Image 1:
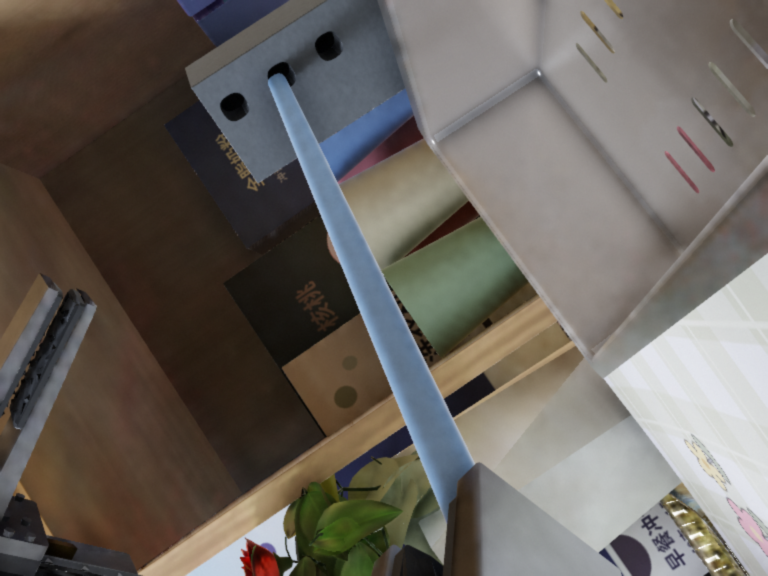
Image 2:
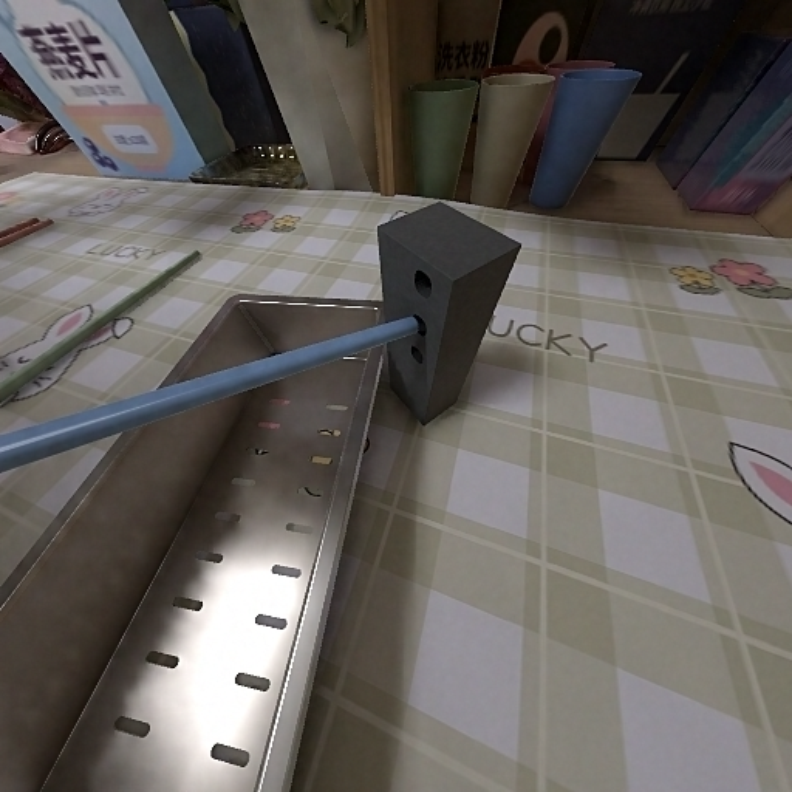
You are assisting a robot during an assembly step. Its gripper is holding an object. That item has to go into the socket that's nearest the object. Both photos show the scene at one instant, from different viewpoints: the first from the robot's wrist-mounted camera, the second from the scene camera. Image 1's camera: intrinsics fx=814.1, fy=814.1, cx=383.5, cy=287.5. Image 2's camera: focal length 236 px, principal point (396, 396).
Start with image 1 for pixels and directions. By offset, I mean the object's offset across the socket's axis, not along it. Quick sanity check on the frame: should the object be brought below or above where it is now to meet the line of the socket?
Above
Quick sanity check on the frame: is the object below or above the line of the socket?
Below
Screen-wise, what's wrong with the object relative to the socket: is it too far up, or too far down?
It's too far down on the screen.
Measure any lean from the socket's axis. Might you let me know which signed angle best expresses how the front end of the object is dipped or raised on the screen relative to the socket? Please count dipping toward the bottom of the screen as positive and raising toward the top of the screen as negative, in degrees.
-11°
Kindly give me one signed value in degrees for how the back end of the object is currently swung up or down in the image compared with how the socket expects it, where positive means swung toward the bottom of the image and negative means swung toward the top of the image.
+11°
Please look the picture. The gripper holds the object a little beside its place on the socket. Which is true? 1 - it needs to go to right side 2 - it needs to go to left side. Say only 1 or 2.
1
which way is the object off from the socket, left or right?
left
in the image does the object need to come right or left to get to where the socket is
right
